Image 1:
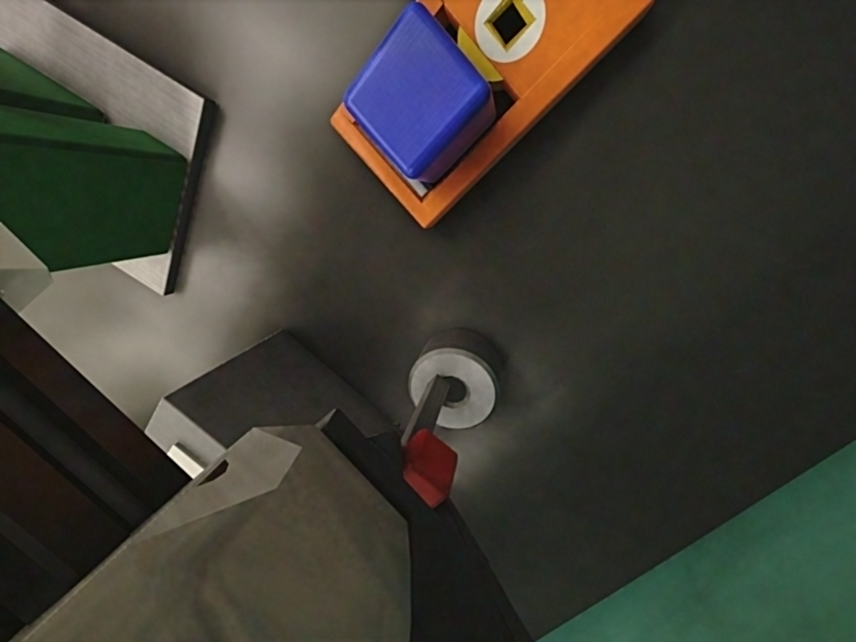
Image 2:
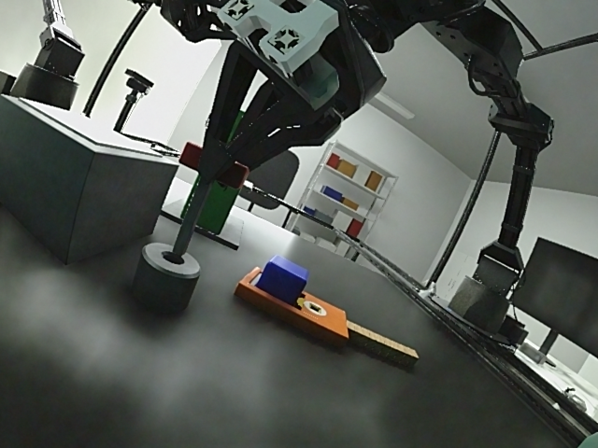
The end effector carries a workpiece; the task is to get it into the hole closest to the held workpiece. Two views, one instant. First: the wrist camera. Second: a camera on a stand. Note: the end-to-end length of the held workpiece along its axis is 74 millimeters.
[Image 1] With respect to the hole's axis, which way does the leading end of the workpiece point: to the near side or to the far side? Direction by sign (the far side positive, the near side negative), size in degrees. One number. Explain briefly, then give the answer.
Leading end at (438, 383)
50 mm back along its center line: (407, 459)
If it were straight, that would be at (408, 457)
The difference has a component of 2.5 px to the far side
At about 2.3 px/mm, that's 2.5 / 2.3 = 1.1 mm
Its back end leans asin(1.1 / 50) = 1° that way, so its leading end points to the near side
=> -1
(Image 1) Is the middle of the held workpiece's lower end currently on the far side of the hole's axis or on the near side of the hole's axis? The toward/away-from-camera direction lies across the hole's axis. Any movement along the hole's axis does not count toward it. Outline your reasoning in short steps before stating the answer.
Image 1: leading end at (438, 383), hole at (451, 392)
Image 2: leading end at (178, 253), hole at (172, 257)
Let g be the gap along the axis, d the offset away from image 1's camera, and s the offset to the right in image 1
s ≈ -7.1 mm
In image 1 it looks -2.0 mm out along the axis: 0.54 g + 0.84 d + 0.03 s = -2.0
In image 2 it looks 4.6 mm out along the axis: 0.91 g - 0.03 d - 0.4 s = 4.6
Solving: g = 1.8 mm, d = -3.3 mm
=> near side
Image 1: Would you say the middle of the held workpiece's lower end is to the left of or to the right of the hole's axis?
left
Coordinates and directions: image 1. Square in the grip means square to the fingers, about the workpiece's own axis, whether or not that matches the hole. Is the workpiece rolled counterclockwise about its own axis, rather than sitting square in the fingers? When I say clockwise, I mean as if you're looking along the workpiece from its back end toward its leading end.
yes
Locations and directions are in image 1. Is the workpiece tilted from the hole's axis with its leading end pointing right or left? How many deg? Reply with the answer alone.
0 degrees
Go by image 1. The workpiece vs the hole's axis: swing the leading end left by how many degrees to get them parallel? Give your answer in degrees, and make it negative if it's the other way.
0
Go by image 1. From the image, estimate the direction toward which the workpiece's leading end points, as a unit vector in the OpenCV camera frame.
[0.24, -0.35, 0.91]
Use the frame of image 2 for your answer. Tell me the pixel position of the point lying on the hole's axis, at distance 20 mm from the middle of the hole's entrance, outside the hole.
(182, 231)
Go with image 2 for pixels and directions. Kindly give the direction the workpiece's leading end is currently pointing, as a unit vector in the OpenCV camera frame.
[-0.43, 0.89, 0.12]
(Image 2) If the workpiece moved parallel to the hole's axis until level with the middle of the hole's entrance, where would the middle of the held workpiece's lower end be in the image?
(177, 255)
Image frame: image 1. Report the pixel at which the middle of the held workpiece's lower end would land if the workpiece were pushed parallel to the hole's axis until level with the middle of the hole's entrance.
(439, 381)
